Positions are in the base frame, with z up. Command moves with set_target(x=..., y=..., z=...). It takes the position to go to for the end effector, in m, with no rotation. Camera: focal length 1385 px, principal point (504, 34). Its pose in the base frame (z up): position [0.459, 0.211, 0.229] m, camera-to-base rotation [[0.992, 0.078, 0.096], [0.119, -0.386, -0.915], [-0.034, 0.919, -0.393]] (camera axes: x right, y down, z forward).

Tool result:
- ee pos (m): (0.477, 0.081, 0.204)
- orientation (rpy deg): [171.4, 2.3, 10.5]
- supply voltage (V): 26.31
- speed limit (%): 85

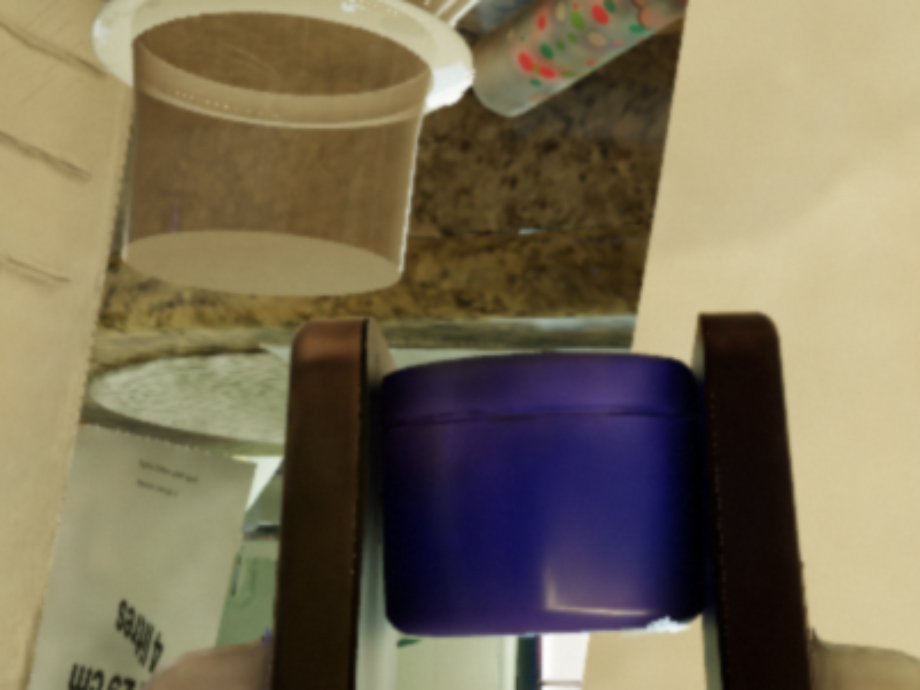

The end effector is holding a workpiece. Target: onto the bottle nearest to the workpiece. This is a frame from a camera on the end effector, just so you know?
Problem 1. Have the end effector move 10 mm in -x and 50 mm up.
set_target(x=0.467, y=0.081, z=0.254)
